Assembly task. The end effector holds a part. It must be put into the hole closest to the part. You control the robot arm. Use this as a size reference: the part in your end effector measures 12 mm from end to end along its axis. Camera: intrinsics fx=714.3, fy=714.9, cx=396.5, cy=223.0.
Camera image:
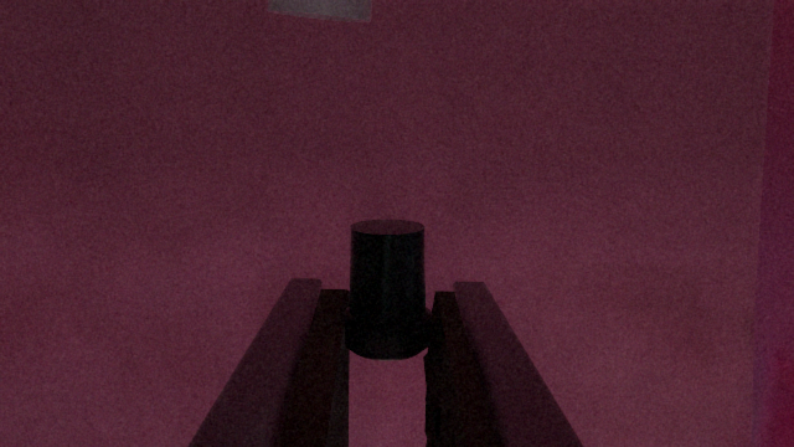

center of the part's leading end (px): [387, 226]
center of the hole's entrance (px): [319, 16]
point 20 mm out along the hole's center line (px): [304, 225]
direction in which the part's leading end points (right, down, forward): [0.00, -0.98, -0.20]
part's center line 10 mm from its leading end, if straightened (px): [377, 326]
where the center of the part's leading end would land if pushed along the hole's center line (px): [407, 23]

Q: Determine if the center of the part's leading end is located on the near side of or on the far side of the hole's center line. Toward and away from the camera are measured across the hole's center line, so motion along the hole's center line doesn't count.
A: near side

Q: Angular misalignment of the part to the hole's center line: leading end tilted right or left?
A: left

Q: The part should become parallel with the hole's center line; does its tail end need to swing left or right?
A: left

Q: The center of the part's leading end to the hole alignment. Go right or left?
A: left

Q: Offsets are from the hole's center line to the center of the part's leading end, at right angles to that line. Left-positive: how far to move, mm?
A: 8.0 mm
